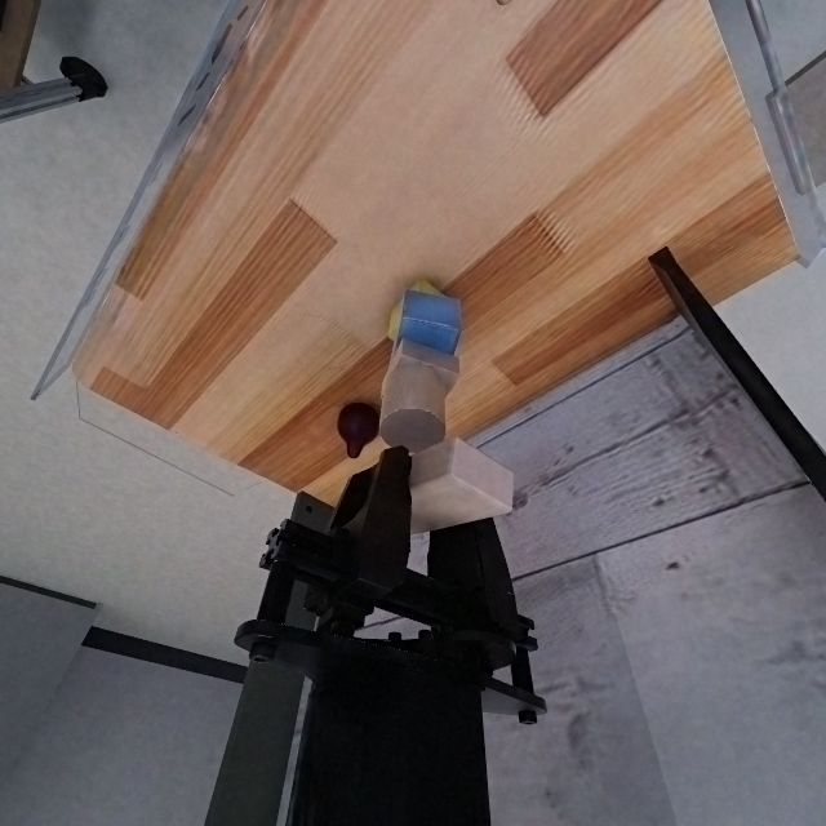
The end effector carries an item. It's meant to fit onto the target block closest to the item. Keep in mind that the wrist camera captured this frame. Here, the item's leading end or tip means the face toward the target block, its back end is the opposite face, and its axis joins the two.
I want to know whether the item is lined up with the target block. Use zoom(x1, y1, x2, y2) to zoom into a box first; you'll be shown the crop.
zoom(320, 360, 550, 590)
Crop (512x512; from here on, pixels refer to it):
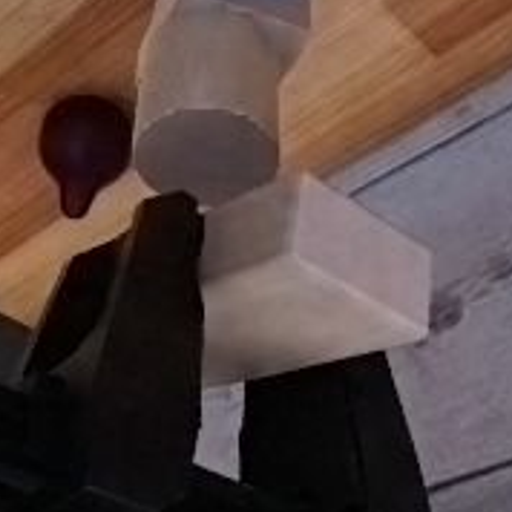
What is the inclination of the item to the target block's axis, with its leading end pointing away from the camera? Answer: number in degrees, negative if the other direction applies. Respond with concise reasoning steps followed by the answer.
If it were straight, the item would be seen about 53° from end-on
It's seen about 64° from end-on
Its back end leans 64 - 53 = 11° farther from the camera, so its leading end points closer to the camera
=> -11
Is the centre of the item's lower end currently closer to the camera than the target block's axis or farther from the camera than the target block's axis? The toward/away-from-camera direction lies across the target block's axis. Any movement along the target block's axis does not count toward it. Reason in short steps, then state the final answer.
Leading end at (237, 257), target block at (205, 160)
Gap along the axis ≈ 27.5 mm
Pushed straight on, it lands at (239, 141)
Its miss has a component of 20.7 px closer to the camera
Scale that way ≈ 3.56 px/mm
Offset = 20.7 / 3.56 = 5.8 mm
=> Closer
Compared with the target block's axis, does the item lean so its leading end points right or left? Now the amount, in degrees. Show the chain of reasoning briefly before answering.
Leading end at (237, 257)
10 mm back along its center line: (228, 311)
If it were straight, that would be at (236, 306)
The difference has a component of 8.4 px left
At about 6.12 px/mm, that's 8.4 / 6.12 = 1.4 mm
Its back end leans asin(1.4 / 10) = 8° that way, so its leading end points right
=> 8 degrees right
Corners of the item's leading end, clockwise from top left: (73, 265), (302, 161), (437, 246), (192, 324)
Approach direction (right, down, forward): [0.04, -0.70, 0.71]
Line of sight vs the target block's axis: 47 degrees
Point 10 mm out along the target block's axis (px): (203, 199)
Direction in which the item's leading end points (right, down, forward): [0.18, -0.81, 0.56]
